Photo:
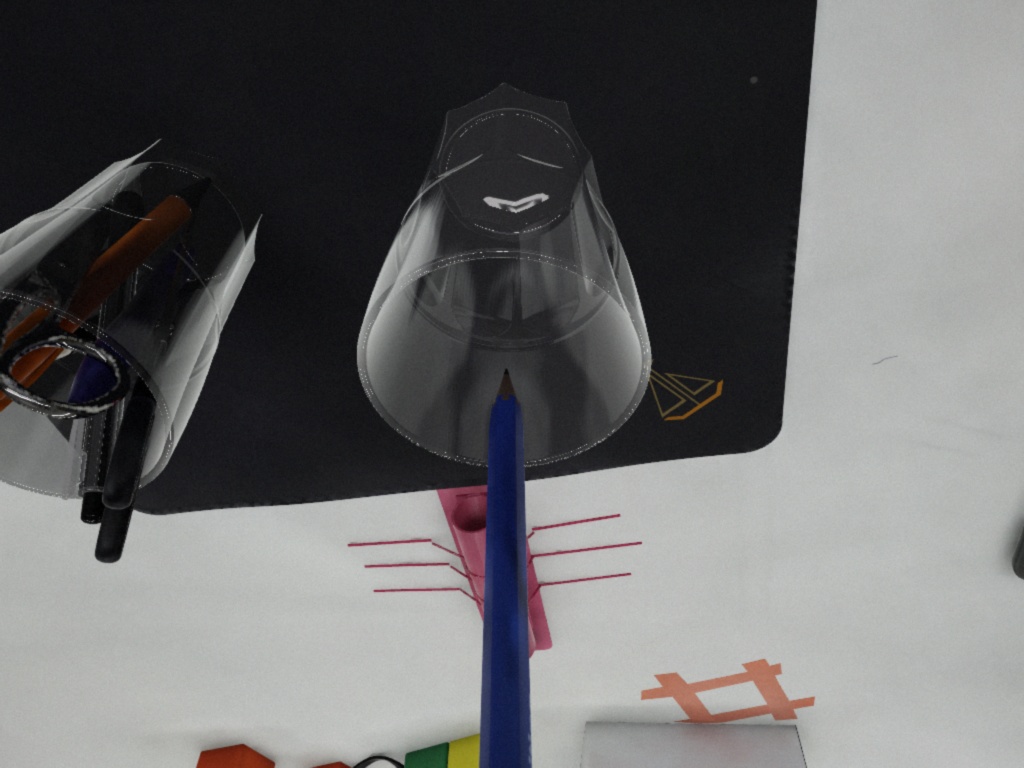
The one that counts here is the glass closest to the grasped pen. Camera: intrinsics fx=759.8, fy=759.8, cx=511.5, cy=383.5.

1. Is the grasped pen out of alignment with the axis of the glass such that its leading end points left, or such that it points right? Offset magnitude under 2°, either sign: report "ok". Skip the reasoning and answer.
ok

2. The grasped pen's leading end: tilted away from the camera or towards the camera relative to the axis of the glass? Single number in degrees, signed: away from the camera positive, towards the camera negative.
7

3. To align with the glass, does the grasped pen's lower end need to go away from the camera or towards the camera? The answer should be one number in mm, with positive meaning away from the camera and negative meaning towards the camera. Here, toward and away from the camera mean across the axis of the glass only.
5.7

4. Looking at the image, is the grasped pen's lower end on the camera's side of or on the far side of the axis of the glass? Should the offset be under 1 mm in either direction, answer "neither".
Camera's side

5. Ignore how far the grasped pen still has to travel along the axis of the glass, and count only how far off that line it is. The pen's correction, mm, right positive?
-0.6 mm

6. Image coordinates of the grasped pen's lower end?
(506, 369)

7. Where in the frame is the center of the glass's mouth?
(503, 374)

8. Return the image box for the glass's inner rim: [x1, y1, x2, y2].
[365, 259, 642, 464]

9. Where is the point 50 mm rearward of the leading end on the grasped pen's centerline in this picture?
(506, 511)

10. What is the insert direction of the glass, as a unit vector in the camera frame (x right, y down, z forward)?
[0.02, -0.69, 0.73]

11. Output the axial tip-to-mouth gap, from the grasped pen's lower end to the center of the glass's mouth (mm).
4.2 mm

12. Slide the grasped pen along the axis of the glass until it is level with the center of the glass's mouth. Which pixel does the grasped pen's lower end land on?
(506, 358)

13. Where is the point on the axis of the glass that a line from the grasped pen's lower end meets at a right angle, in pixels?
(503, 385)
